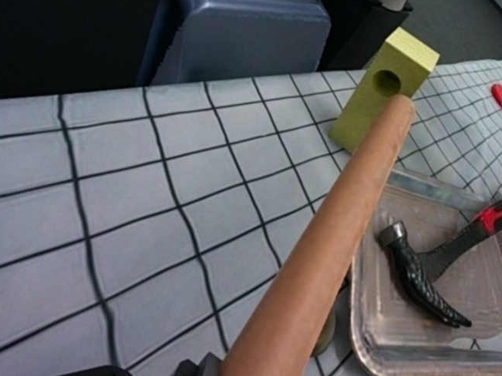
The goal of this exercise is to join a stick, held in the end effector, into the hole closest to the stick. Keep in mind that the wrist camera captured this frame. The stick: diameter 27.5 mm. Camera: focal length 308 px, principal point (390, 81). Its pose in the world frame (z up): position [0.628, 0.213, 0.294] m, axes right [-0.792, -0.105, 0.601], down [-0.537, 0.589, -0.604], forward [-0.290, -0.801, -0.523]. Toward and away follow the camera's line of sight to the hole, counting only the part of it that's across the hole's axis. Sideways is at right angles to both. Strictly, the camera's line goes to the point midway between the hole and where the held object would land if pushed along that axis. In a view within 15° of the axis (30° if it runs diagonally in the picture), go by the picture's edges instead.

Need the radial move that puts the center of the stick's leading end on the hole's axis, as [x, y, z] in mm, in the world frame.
[20.2, -5.4, -9.2]
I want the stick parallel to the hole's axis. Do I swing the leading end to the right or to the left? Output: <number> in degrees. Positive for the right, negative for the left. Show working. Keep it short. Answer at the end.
Leading end at (400, 107)
50 mm back along its center line: (381, 144)
If it were straight, that would be at (381, 142)
The difference has a component of 1.0 px to the right
At about 1.4 px/mm, that's 1.0 / 1.4 = 0.7 mm
Its back end leans asin(0.7 / 50) = 1° that way, so its leading end points to the left
So: +1
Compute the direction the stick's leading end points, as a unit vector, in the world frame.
[-0.24, -0.97, 0.01]
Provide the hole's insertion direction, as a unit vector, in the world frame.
[-0.26, -0.97, 0.00]
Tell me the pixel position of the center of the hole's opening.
(386, 83)
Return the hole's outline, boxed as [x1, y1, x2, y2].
[371, 69, 401, 97]
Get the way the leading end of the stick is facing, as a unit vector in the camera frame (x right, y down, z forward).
[0.30, -0.45, 0.84]
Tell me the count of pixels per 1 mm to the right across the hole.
1.1
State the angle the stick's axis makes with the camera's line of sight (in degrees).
36°
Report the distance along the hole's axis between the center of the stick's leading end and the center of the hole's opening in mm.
27.3 mm
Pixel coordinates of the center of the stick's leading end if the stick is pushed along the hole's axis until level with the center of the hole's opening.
(408, 93)
